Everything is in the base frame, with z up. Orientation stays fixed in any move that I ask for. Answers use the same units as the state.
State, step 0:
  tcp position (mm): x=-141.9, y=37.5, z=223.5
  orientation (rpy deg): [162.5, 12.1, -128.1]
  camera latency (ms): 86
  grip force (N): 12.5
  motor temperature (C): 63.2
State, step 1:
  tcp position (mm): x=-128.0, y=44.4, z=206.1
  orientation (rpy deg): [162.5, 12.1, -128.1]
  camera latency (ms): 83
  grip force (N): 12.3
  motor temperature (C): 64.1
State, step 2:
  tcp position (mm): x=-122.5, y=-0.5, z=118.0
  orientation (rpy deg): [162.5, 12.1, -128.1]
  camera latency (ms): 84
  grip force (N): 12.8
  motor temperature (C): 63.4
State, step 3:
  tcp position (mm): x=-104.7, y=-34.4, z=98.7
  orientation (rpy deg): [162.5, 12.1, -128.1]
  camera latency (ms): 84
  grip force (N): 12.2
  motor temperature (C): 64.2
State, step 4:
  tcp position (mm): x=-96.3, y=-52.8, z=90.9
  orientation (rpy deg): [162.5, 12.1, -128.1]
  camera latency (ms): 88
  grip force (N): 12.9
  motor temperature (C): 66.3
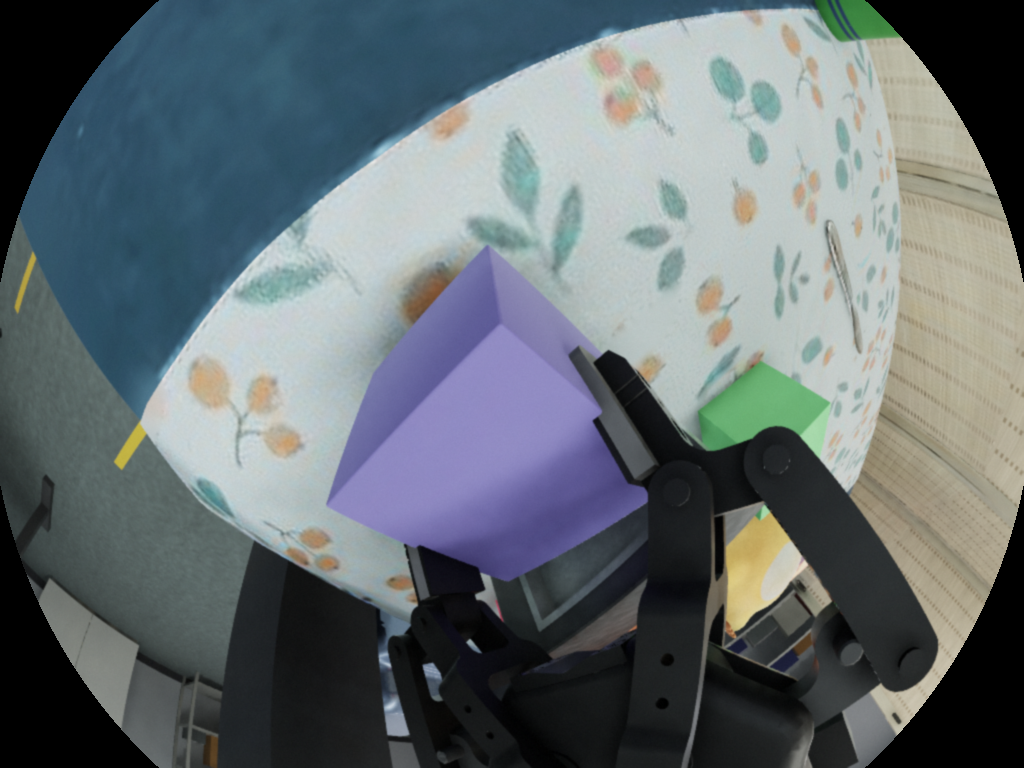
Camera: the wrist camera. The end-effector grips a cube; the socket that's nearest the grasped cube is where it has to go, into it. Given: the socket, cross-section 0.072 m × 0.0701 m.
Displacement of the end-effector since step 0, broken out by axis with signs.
x=45.6, y=-90.3, z=-132.6
